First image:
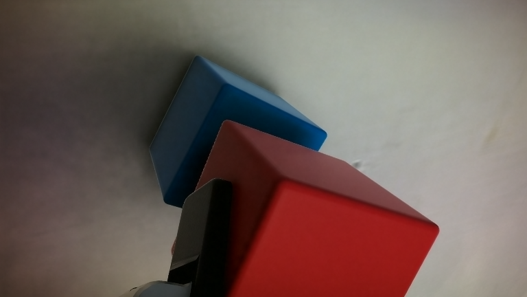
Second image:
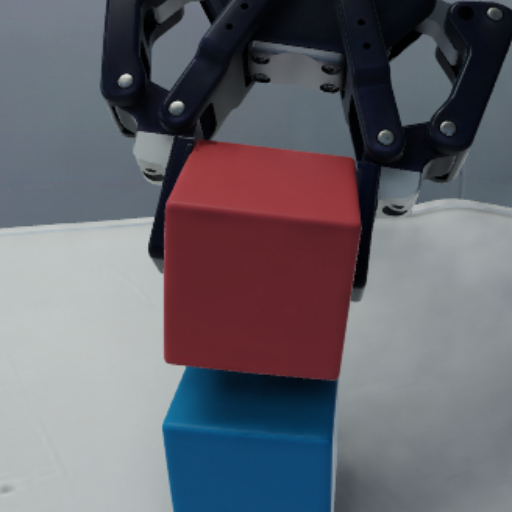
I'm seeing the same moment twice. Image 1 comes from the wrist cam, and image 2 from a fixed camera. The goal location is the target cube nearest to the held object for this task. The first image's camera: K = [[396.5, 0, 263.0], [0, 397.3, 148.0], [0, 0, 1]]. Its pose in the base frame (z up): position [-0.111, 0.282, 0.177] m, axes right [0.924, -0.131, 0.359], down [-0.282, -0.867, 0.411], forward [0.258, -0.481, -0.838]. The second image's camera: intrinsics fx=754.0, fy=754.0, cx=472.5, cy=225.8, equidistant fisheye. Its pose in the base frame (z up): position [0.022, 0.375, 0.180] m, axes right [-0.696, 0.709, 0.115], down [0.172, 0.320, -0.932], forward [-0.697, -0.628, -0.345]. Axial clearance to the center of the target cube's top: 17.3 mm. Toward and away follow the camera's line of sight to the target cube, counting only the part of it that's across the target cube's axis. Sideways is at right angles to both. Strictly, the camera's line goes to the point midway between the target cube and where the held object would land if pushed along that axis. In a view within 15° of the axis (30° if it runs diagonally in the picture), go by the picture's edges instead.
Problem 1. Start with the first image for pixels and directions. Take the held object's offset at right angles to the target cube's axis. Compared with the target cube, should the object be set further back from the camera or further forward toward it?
Further forward

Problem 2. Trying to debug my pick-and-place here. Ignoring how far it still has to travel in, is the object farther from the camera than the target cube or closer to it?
Farther

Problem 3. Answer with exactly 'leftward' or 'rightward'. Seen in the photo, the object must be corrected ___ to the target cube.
rightward

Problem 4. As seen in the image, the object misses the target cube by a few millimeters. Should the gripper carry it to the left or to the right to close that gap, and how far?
To the right, 4 mm

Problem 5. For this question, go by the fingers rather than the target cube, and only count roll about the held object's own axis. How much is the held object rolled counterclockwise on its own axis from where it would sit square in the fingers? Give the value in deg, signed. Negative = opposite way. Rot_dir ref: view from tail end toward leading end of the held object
5

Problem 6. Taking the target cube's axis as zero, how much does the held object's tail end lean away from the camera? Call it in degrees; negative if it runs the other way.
-6

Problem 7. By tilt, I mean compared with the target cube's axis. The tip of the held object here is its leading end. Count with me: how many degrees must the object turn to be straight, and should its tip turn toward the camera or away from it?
6 degrees, toward the camera.

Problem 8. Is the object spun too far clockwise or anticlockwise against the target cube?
anticlockwise

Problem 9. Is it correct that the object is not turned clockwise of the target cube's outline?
Yes
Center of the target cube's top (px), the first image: [250, 168]
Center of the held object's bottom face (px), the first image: [261, 203]
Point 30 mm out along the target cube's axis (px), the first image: [281, 210]
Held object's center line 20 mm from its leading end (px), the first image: [282, 233]
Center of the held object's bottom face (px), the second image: [256, 327]
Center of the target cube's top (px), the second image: [257, 384]
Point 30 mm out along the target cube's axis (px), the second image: [255, 298]
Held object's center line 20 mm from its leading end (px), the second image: [260, 270]
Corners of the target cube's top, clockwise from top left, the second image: [196, 338], [341, 350], [332, 439], [159, 424]
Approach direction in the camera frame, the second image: [-0.12, 0.93, 0.34]
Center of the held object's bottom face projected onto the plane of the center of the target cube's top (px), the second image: [257, 375]
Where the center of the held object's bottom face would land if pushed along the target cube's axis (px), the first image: [245, 180]
